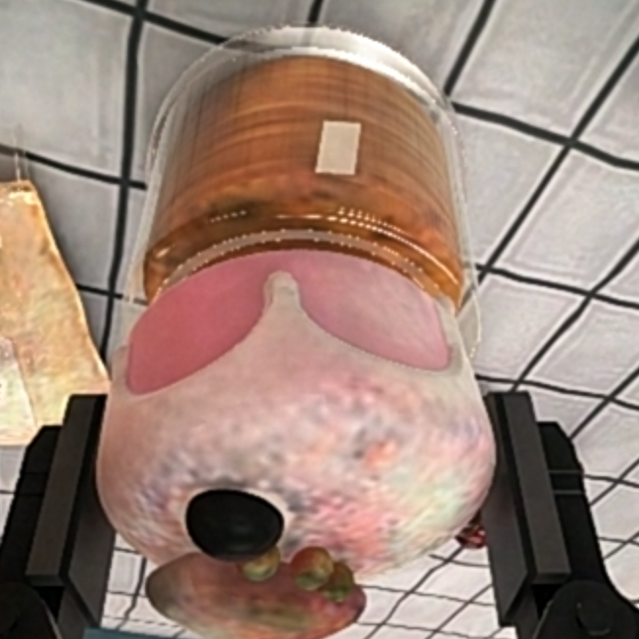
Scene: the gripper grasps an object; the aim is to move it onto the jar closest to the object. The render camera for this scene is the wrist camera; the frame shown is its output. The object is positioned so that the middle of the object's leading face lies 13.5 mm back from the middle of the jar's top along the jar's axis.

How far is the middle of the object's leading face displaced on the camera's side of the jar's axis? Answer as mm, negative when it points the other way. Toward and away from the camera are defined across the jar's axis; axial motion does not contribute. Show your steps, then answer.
Leading end at (294, 359), jar at (300, 349)
Gap along the axis ≈ 13.5 mm
Pushed straight on, it lands at (296, 310)
Its miss has a component of 39.0 px toward the camera
Scale that way ≈ 3.08 px/mm
Offset = 39.0 / 3.08 = 12.7 mm
Final answer: 12.7
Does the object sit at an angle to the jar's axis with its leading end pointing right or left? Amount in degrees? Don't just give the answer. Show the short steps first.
Leading end at (294, 359)
50 mm back along its center line: (315, 596)
If it were straight, that would be at (284, 595)
The difference has a component of 31.4 px right
At about 6.16 px/mm, that's 31.4 / 6.16 = 5.1 mm
Its rear end leans asin(5.1 / 50) = 6° that way, so its leading end points left
Final answer: left, 6°
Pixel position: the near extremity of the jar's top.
(307, 206)
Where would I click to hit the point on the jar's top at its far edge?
(296, 448)
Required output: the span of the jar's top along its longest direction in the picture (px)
361 px
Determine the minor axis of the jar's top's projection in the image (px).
239 px
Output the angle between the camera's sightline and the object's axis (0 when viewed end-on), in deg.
51°
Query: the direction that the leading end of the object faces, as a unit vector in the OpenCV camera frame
[-0.07, -0.80, 0.59]
